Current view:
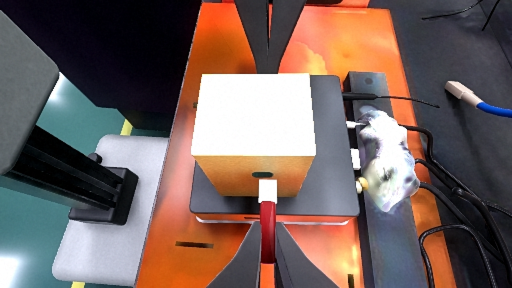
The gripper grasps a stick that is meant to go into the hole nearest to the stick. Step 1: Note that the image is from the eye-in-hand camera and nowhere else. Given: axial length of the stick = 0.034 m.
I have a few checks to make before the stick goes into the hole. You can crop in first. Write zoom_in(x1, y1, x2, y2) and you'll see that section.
zoom_in(210, 150, 310, 250)
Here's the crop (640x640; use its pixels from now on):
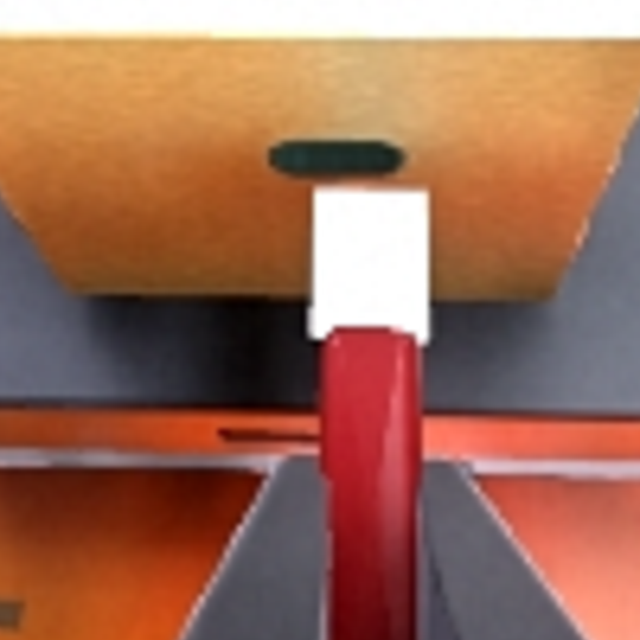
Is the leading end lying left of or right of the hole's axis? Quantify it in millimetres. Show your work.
Leading end at (370, 194), hole at (336, 159)
Gap along the axis ≈ 2.5 mm
Pushed straight in, it lands at (370, 160)
Its miss has a component of 33.7 px right
Scale that way ≈ 14.05 px/mm
Offset = 33.7 / 14.05 = 2.4 mm
=> 2.4 mm right
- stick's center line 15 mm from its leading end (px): (369, 413)
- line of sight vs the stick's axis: 77 degrees
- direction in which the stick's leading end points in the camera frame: [0.02, -0.93, 0.37]
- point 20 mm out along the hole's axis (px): (333, 449)
